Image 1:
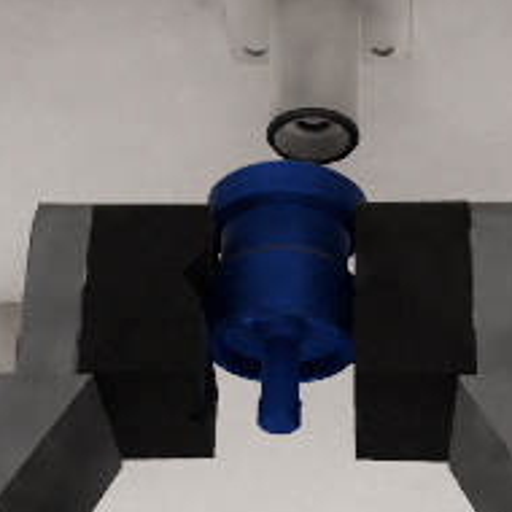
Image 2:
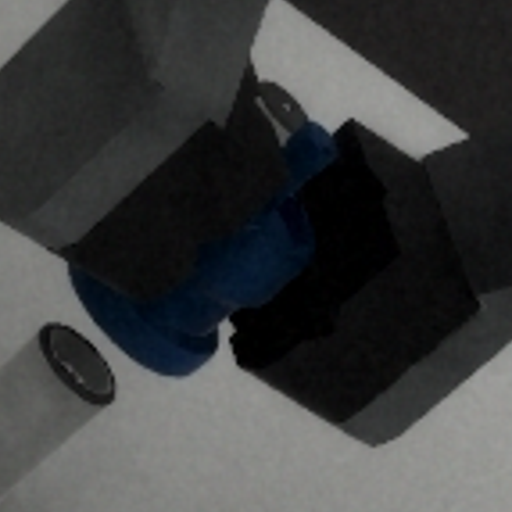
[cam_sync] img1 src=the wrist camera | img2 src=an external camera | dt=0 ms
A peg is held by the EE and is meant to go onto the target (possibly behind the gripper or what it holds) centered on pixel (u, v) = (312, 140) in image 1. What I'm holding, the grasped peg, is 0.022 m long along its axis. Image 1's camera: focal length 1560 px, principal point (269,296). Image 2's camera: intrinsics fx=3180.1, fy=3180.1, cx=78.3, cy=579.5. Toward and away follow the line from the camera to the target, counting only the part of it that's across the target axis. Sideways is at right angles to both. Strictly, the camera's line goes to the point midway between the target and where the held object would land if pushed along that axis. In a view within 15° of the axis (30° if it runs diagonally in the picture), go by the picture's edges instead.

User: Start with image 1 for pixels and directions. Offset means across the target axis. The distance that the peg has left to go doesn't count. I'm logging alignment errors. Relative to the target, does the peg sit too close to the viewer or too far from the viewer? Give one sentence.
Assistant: It sits too far from the viewer.

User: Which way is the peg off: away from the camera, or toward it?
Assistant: away

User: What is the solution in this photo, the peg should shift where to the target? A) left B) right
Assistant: B

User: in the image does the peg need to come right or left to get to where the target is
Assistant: right

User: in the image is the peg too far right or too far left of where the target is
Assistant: too far left
